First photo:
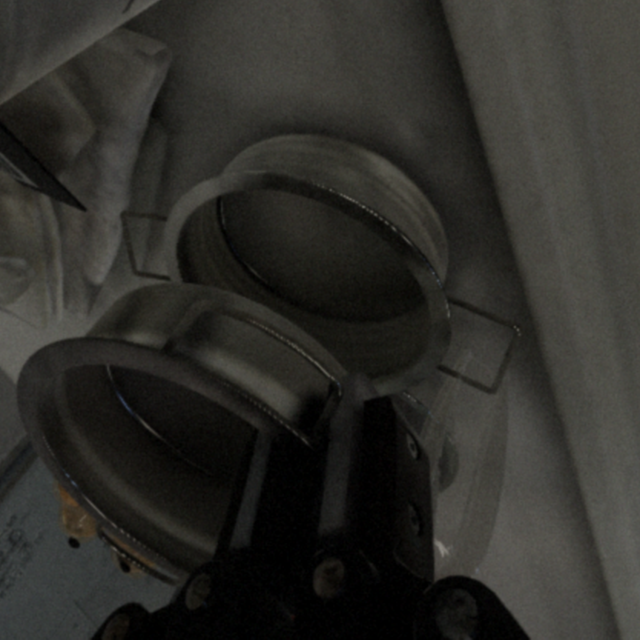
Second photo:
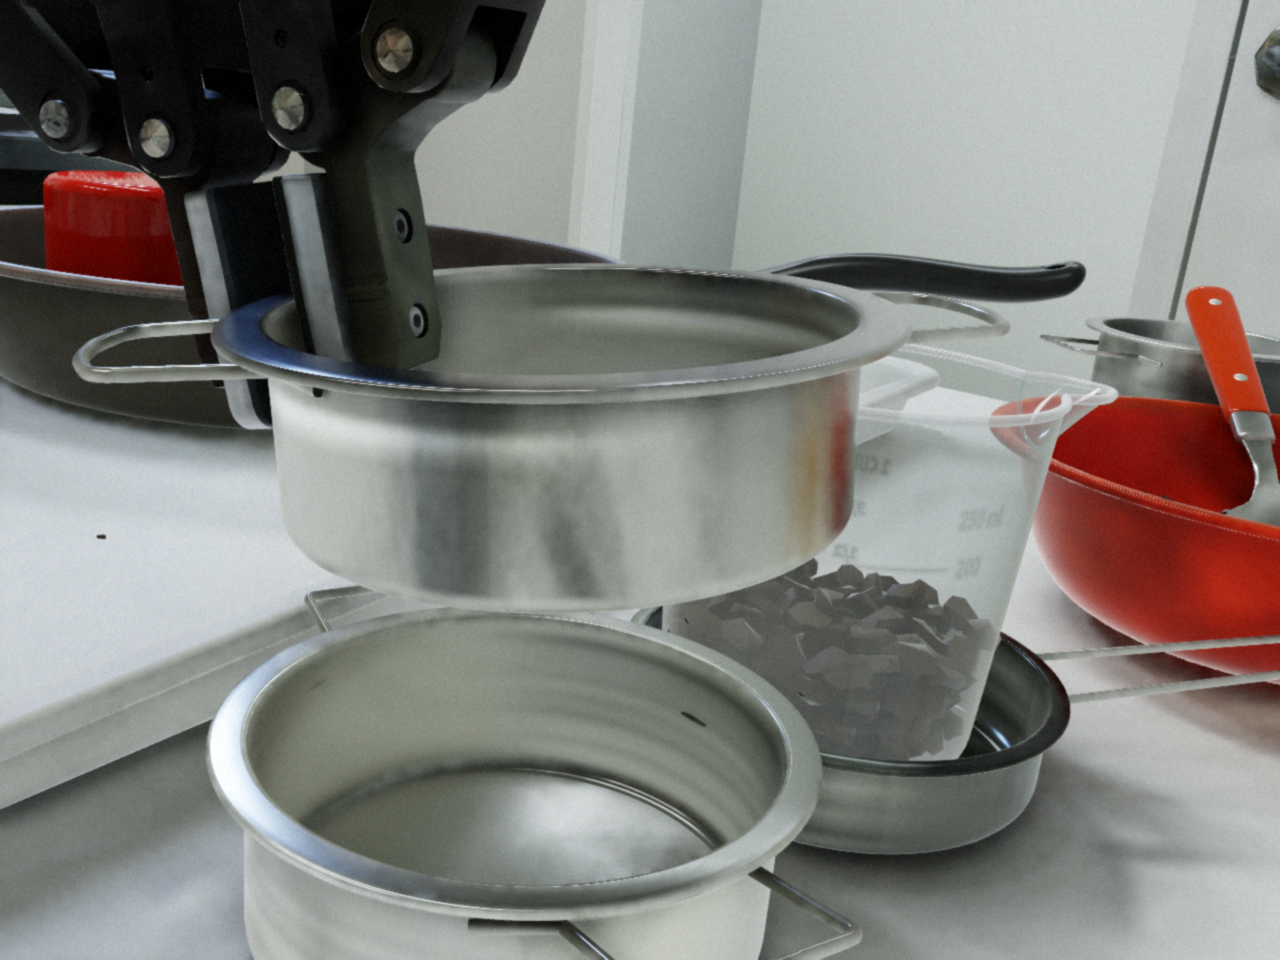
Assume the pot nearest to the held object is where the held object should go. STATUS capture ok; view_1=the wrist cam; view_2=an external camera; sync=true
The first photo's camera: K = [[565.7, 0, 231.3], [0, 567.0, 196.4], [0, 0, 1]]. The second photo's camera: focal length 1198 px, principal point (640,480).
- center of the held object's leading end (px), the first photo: (228,396)
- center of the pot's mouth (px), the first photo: (292,299)
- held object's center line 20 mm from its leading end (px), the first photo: (196,456)
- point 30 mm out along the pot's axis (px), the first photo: (256,372)
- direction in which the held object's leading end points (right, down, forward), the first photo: [0.40, -0.51, 0.76]
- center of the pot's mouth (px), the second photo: (523,721)
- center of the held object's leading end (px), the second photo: (571,504)
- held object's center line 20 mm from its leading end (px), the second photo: (568,377)
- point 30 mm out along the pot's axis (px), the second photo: (536,550)
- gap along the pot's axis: 39 mm
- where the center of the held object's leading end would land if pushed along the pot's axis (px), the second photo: (552,731)
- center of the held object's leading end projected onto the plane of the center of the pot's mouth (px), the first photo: (278,300)
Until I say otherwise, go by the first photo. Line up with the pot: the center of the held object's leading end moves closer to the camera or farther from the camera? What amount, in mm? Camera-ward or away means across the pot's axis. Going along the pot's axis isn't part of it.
4 mm closer
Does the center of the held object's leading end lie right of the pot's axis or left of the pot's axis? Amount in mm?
4 mm left
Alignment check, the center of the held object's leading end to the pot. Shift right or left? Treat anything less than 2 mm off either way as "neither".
right
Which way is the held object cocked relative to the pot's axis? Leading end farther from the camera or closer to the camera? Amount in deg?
6° farther
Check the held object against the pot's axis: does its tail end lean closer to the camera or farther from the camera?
closer
